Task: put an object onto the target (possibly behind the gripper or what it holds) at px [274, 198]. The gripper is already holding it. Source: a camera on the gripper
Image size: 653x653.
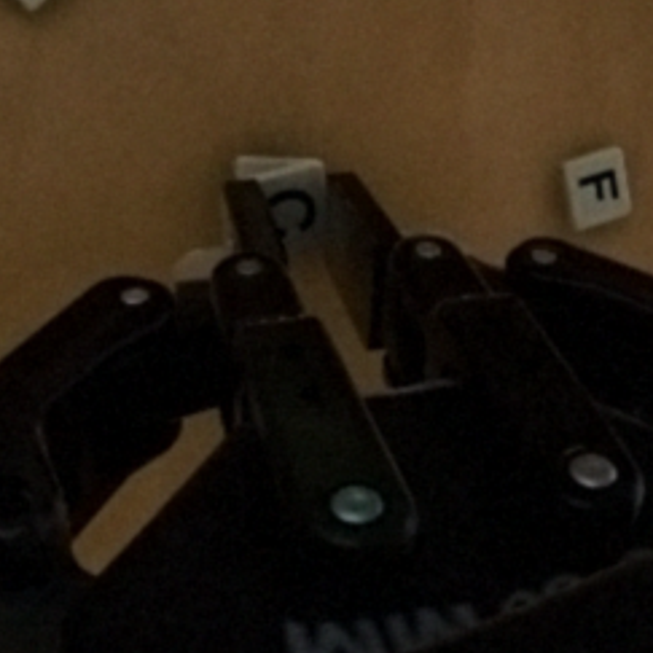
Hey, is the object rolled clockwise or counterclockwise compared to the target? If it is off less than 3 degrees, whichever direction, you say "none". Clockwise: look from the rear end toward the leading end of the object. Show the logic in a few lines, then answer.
Across its leading end, its midline runs from [242, 219] to [327, 197]
Matched to the target, that would run from [241, 207] to [327, 209]
So it's rolled about 17° counterclockwise
Answer: counterclockwise
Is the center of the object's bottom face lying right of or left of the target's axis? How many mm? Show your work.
Leading end at [285, 208], target at [274, 198]
Gap along the axis ≈ 17.4 mm
Pushed straight on, it lands at [275, 198]
Its miss has a component of 1.0 px right
Scale that way ≈ 4.23 px/mm
Offset = 1.0 / 4.23 = 0.2 mm
Answer: 0.2 mm right
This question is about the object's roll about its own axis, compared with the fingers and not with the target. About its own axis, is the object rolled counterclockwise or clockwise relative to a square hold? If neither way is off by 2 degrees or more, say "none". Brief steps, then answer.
Across its leading end, its midline runs from [242, 219] to [327, 197]
Square in the fingers, that would run from [241, 212] to [328, 204]
So it's rolled about 11° counterclockwise
Answer: counterclockwise
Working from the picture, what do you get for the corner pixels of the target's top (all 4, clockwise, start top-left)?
[235, 156], [315, 160], [311, 239], [232, 237]
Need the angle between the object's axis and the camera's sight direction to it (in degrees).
22
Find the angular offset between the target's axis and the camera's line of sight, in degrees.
10
